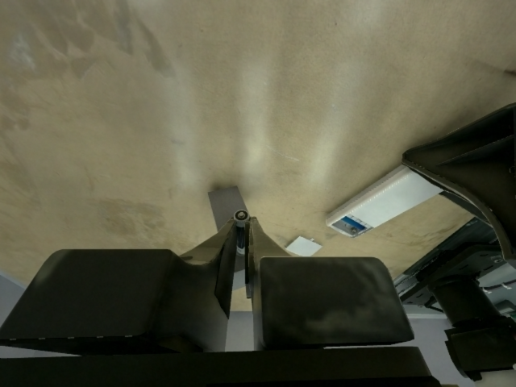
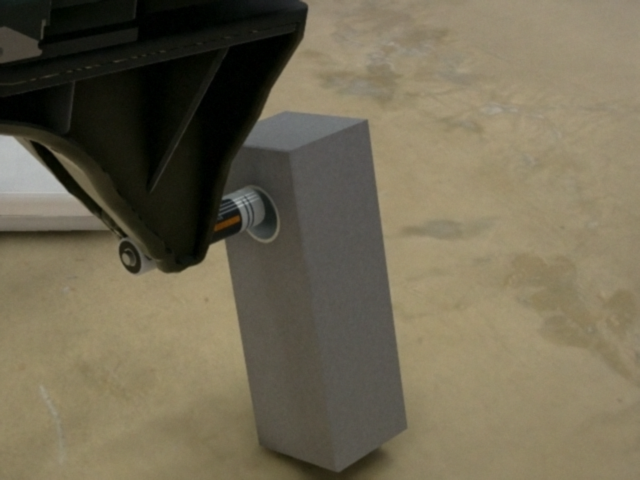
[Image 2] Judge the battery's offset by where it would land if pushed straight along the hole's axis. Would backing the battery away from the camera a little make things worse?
No
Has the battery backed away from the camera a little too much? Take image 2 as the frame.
No
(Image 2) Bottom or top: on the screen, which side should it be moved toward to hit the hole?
bottom
